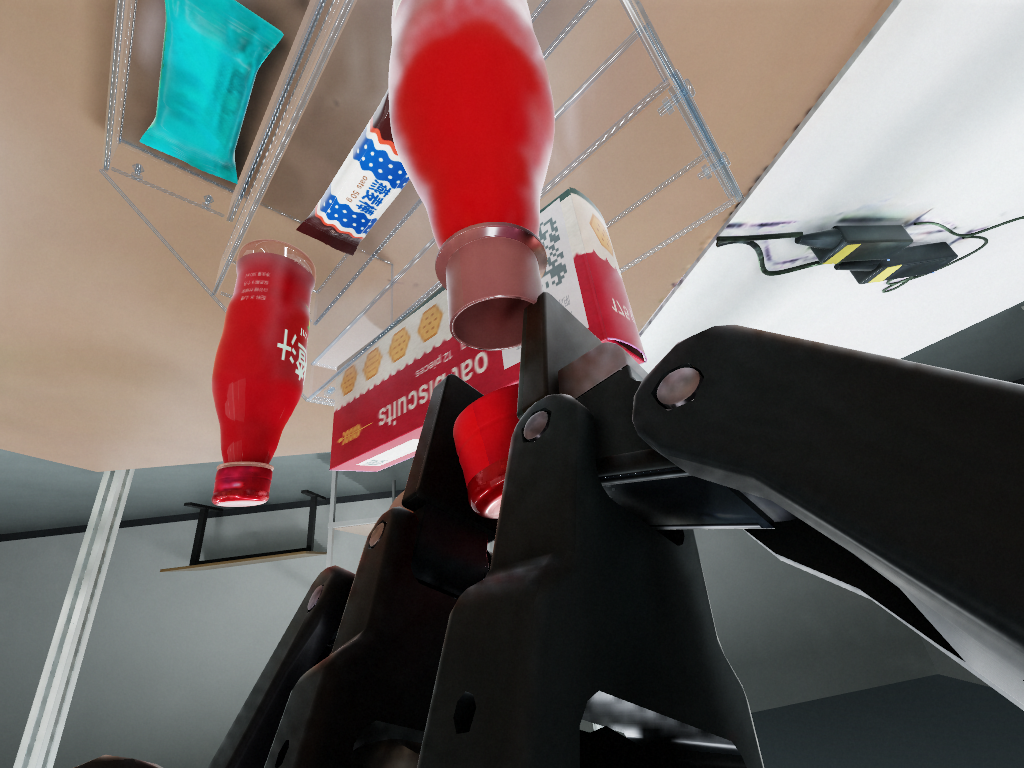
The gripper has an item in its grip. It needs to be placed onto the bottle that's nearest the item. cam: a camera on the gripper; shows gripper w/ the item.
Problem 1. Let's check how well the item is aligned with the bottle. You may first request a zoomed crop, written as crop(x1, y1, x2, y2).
crop(450, 240, 690, 480)
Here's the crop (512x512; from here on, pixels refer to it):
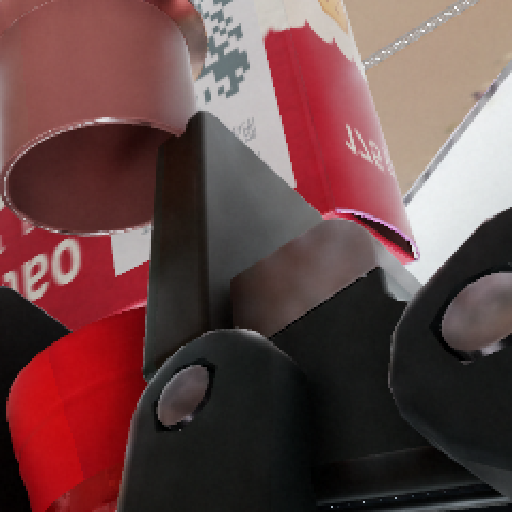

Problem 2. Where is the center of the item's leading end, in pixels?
[135, 375]

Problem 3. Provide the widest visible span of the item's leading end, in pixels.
268

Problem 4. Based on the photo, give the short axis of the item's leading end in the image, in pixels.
117

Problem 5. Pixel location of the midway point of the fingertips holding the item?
[136, 272]

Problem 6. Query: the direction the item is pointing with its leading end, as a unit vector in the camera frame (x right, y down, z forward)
[-0.28, -0.82, 0.50]

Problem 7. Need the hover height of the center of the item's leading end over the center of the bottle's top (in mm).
21.4

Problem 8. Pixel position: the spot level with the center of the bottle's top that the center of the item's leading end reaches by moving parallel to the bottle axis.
[112, 202]

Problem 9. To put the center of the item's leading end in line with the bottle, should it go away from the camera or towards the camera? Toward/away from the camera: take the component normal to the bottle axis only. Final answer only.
towards

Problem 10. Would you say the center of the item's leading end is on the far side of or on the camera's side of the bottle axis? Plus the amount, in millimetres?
4.1 mm to the far side

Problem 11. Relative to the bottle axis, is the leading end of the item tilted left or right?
left

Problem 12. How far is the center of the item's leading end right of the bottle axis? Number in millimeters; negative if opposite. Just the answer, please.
0.6

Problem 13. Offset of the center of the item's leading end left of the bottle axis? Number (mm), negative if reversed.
-0.6

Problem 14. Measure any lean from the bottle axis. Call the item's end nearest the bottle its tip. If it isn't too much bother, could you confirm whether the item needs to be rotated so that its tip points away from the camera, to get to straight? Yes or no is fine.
No

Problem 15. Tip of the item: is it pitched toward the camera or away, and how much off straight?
Away, 7°

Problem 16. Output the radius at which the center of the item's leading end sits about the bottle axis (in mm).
4.1
